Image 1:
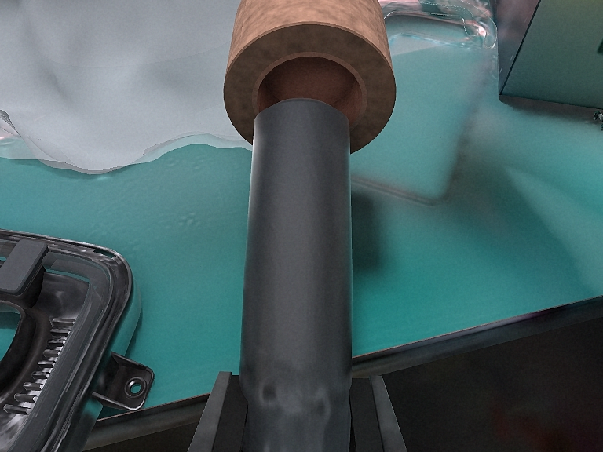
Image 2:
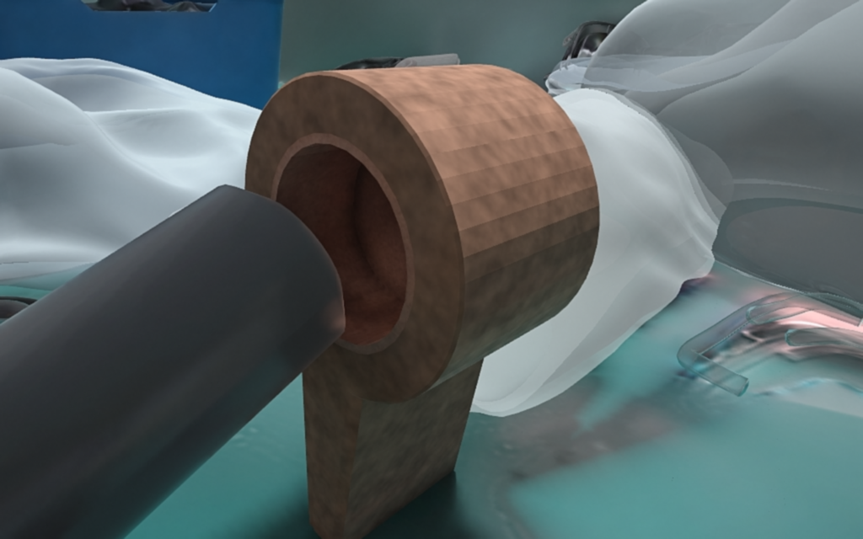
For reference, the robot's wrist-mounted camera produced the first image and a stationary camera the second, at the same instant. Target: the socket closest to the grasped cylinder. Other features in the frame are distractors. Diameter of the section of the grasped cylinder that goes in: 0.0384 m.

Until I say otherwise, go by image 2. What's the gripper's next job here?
Swing the grasped cylinder's tail end 20 deg toward the top of the picture and 11 deg to the near side, pivoting on its leading end. Move the grasped cylinder 2.4 mm to the near side. Then push it straight in.
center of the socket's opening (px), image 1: (309, 103)
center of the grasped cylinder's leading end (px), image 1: (302, 113)
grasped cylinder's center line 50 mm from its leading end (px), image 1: (298, 234)
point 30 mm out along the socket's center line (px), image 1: (309, 154)
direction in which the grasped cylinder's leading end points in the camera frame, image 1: [0.03, -0.97, 0.24]
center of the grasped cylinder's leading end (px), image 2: (297, 250)
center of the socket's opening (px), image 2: (334, 247)
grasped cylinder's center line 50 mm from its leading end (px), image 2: (69, 426)
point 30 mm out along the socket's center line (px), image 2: (199, 288)
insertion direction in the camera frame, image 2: [0.68, -0.26, 0.68]
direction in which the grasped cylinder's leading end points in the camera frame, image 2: [0.65, -0.60, 0.47]
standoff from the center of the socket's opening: 7.2 mm
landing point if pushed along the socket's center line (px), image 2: (325, 242)
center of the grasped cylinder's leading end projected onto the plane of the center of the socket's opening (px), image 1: (302, 102)

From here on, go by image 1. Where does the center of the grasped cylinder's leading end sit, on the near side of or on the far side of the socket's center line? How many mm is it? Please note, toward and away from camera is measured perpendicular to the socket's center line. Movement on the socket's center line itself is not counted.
near side, 0.4 mm
